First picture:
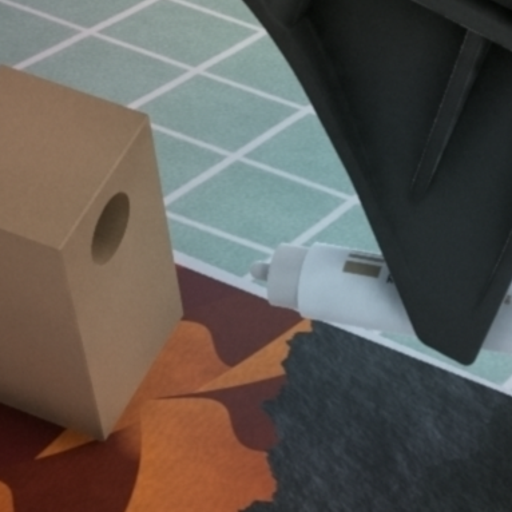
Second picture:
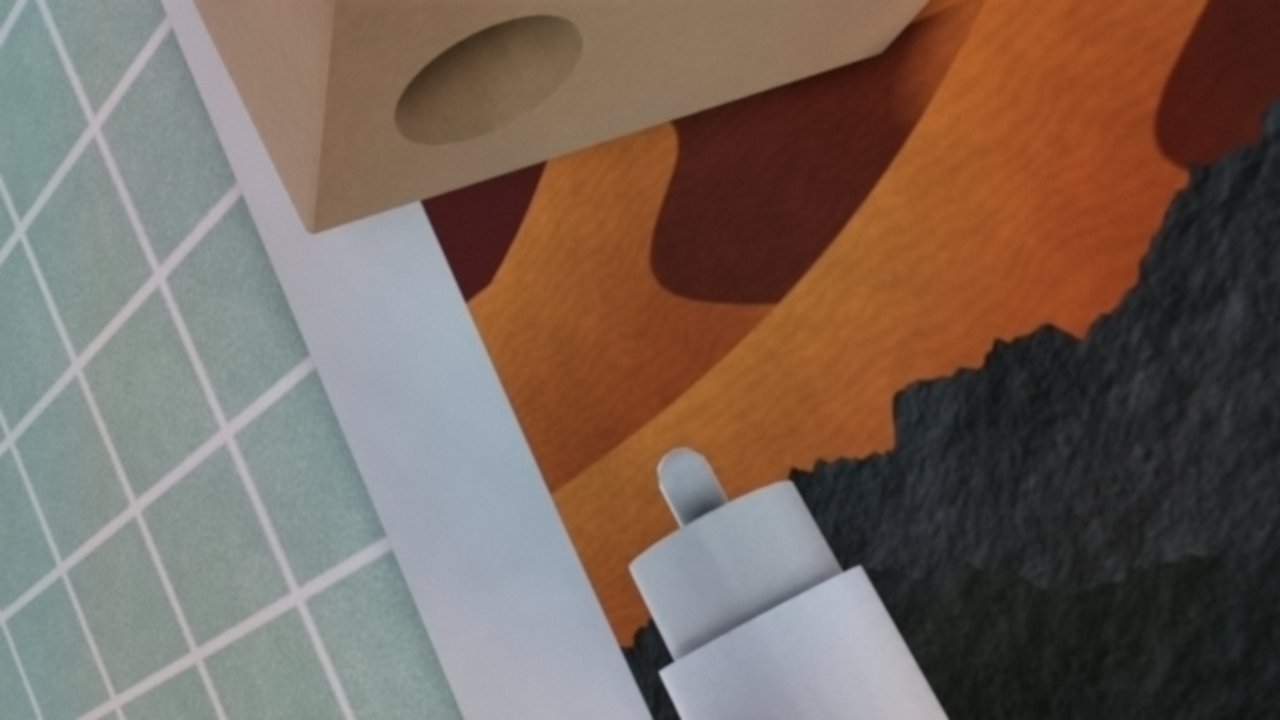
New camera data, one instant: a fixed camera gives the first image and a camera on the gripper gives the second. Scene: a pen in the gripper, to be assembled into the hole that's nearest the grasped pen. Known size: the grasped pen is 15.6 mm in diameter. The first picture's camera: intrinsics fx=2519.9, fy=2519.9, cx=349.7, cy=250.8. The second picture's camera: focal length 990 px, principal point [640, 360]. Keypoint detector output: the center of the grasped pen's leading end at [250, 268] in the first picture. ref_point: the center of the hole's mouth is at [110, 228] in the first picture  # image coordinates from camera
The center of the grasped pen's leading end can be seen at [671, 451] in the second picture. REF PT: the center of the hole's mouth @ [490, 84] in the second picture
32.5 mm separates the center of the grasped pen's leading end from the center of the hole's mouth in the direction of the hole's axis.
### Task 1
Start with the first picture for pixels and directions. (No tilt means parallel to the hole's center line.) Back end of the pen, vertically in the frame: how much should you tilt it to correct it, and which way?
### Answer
9°, down
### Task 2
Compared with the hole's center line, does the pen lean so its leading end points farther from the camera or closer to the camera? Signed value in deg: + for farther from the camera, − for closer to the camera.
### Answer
-1
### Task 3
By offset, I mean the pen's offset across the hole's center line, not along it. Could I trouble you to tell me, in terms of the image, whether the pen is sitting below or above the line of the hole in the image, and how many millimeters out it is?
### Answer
Above, 2.0 mm
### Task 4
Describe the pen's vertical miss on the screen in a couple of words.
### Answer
Too far up
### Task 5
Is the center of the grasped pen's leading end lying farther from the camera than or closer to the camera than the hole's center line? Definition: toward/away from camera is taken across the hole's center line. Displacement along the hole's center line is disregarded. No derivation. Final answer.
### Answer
Closer
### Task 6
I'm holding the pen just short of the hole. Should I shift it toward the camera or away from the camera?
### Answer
I should shift it away from the camera.
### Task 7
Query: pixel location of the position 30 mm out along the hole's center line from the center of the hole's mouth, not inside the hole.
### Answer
[237, 274]
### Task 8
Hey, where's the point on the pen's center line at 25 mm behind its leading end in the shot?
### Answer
[365, 289]
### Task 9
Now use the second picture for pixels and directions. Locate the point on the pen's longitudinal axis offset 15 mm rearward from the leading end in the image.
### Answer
[772, 642]
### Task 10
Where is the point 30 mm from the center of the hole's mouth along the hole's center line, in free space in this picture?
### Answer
[669, 416]
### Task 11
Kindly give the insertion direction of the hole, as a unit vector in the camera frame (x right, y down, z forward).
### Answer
[-0.47, -0.87, 0.15]
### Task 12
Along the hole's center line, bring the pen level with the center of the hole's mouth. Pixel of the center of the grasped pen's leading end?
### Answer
[473, 81]
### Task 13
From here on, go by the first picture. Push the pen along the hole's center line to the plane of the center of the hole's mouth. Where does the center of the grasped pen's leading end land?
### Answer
[112, 219]
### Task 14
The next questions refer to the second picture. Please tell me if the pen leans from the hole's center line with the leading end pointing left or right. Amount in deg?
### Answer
0 degrees
